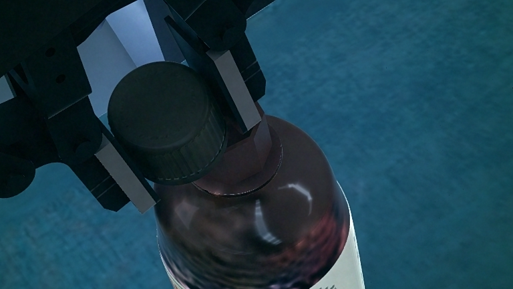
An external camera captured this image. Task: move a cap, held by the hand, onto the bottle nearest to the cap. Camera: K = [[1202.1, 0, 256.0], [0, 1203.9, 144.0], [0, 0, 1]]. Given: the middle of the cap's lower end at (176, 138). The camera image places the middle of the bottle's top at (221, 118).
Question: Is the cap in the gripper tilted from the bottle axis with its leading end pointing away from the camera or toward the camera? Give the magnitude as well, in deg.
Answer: away, 7 deg
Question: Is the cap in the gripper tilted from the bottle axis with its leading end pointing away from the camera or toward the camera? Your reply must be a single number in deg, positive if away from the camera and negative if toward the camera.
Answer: 7
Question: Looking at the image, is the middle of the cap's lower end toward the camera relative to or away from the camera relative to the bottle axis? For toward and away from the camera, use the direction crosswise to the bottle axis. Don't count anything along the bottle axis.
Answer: toward
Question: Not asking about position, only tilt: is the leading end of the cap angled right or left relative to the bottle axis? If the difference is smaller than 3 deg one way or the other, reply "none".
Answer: right
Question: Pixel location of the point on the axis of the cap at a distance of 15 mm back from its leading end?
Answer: (162, 113)
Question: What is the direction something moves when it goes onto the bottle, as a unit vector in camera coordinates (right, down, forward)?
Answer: [0.16, 0.57, 0.81]
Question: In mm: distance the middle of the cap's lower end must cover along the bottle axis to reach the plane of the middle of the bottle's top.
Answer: 4 mm
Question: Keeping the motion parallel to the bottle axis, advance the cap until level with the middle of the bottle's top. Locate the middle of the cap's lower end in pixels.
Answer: (179, 146)
